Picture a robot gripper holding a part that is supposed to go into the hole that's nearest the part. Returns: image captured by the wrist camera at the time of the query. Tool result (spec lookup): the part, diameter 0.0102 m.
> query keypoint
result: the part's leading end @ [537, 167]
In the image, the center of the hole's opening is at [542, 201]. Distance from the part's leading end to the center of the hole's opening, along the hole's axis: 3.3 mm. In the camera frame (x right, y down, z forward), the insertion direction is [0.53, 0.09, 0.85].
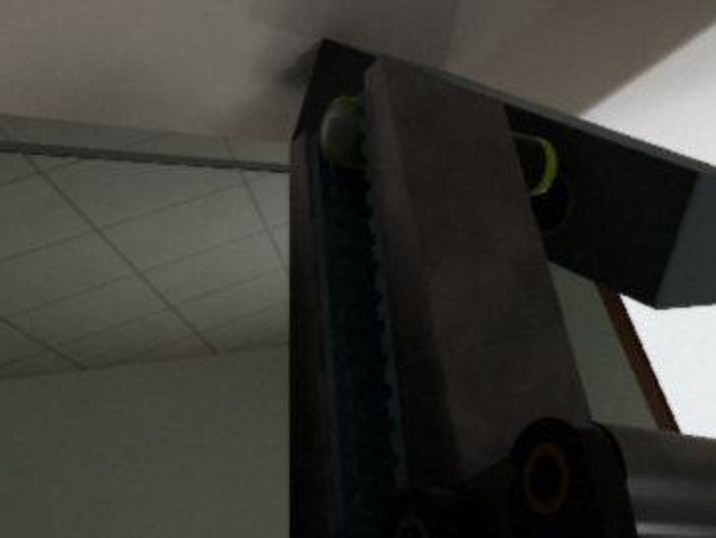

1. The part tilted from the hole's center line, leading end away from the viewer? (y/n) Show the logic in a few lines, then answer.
Leading end at [537, 167]
30 mm back along its center line: [406, 142]
If it were straight, that would be at [434, 150]
The difference has a component of 31.3 px away from the viewer
At about 5.04 px/mm, that's 31.3 / 5.04 = 6.2 mm
Its back end leans asin(6.2 / 30) = 12° that way, so its leading end points toward the viewer
=> No
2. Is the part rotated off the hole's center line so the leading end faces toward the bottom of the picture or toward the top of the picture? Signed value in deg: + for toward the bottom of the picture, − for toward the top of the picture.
1
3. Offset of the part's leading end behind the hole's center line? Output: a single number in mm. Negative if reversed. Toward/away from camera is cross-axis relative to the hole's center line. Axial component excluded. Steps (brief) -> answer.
Leading end at [537, 167], hole at [542, 201]
Gap along the axis ≈ 3.3 mm
Pushed straight in, it lands at [547, 168]
Its miss has a component of 0.2 px toward the viewer
Scale that way ≈ 4.68 px/mm
Offset = 0.2 / 4.68 = 0.0 mm
=> 0.0
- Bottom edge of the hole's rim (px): [538, 231]
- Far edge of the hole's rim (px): [517, 197]
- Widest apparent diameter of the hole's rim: 60 px
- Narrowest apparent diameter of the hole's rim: 51 px
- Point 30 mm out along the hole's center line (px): [442, 190]
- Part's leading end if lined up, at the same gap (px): [532, 200]
